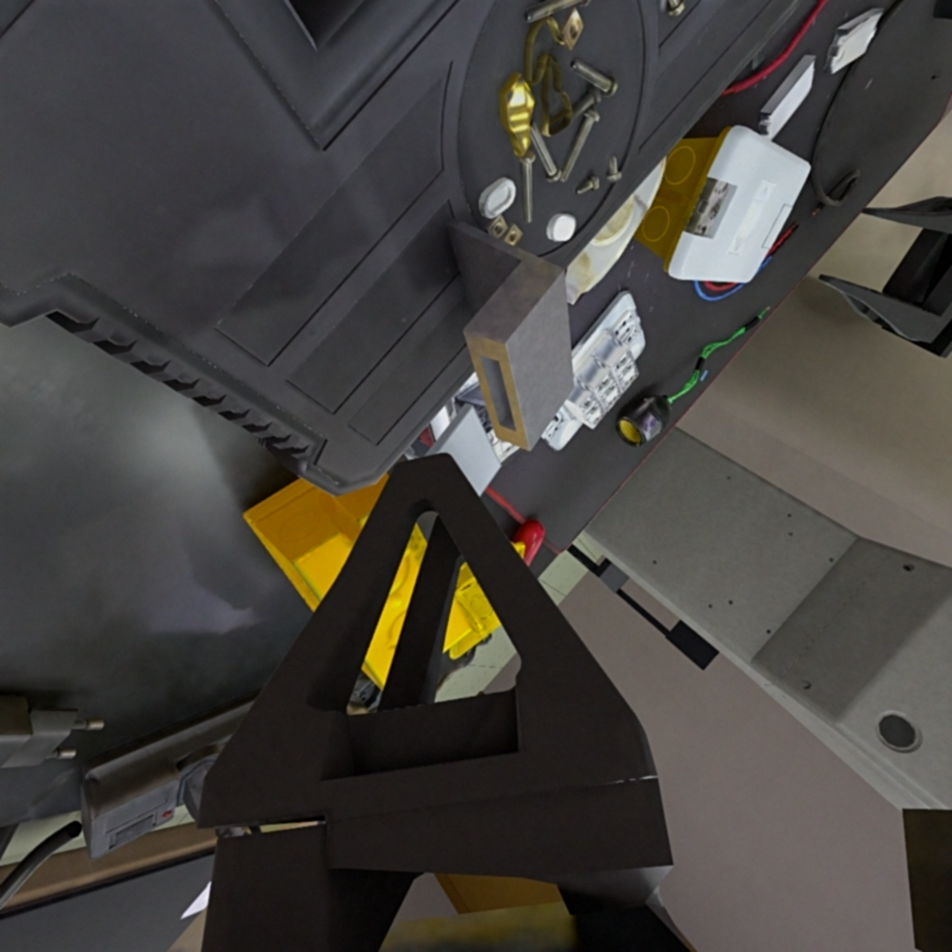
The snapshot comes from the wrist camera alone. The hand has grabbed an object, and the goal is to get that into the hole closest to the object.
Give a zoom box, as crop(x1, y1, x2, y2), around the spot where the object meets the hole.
crop(400, 310, 620, 530)
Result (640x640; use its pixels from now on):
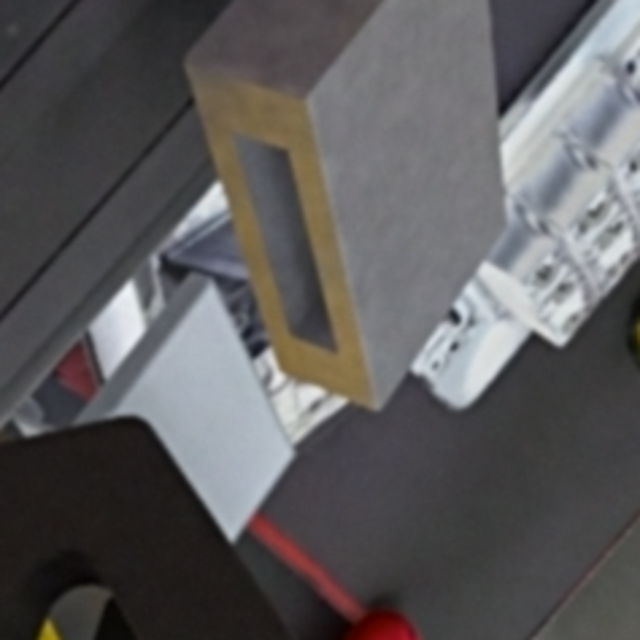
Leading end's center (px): (247, 368)
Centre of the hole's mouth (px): (289, 251)
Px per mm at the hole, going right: 9.6
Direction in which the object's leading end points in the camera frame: [0.55, -0.76, 0.35]
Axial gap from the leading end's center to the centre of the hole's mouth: 14.7 mm
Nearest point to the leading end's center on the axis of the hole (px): (211, 353)
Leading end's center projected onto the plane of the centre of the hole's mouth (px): (325, 264)
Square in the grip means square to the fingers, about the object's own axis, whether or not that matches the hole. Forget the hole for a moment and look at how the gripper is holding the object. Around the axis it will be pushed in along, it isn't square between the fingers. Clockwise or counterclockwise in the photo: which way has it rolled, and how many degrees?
counterclockwise, 8 degrees
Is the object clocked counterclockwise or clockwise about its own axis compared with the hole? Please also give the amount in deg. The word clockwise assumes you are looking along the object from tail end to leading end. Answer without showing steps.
Counterclockwise, 7 degrees
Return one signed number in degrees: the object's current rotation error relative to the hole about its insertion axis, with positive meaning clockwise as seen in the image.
-7
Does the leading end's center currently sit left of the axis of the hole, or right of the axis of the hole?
Right
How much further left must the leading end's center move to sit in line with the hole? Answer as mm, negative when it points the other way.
3.8
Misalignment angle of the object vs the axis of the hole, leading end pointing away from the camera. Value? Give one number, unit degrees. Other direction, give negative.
0
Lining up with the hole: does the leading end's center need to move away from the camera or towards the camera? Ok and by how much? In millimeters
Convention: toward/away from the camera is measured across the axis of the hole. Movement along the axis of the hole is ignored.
Away, 2.4 mm
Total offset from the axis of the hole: 4.5 mm
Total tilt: 1 degree
